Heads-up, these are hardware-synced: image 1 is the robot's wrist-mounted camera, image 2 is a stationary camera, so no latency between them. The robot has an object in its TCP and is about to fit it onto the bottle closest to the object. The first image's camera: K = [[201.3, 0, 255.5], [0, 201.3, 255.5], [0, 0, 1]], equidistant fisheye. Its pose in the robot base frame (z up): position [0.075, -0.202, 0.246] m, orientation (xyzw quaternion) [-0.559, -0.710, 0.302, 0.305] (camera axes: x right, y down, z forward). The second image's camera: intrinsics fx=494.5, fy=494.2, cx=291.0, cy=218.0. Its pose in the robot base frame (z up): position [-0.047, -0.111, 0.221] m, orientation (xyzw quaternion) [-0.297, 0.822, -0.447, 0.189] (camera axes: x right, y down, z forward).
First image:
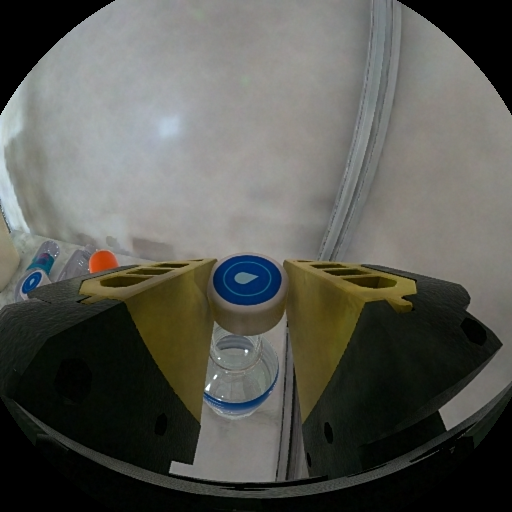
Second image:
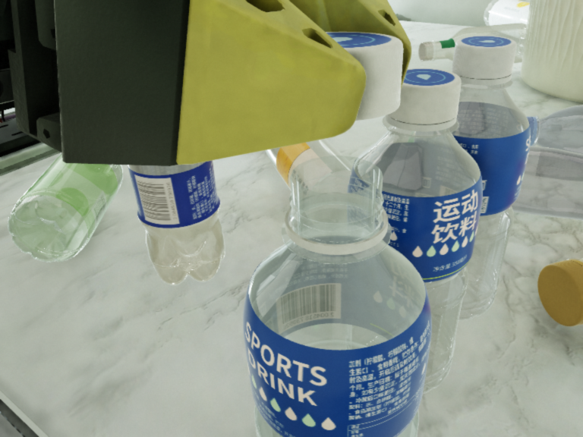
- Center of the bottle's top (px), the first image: [235, 333]
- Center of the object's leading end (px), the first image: [247, 302]
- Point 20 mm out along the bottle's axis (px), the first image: [236, 310]
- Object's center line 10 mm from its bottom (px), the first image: [247, 287]
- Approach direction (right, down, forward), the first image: [-0.10, 0.77, 0.63]
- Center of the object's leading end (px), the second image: [337, 103]
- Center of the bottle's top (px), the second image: [335, 174]
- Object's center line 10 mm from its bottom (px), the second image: [338, 62]
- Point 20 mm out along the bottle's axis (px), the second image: [336, 106]
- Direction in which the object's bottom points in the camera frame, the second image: [0.02, 0.88, 0.47]
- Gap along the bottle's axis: 23 mm
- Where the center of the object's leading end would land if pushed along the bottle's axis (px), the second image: [336, 183]
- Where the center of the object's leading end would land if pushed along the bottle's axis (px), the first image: [244, 329]
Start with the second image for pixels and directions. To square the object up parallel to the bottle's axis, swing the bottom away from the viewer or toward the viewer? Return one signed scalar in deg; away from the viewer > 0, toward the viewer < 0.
4.2
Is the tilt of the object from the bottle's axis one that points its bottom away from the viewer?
No
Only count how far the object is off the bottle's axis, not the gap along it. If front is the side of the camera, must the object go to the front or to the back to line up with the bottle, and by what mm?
To the back, 5 mm.
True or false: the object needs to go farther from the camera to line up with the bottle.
True
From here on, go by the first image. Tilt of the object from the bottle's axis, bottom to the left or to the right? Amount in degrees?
4.2 degrees right
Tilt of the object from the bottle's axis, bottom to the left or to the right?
Right
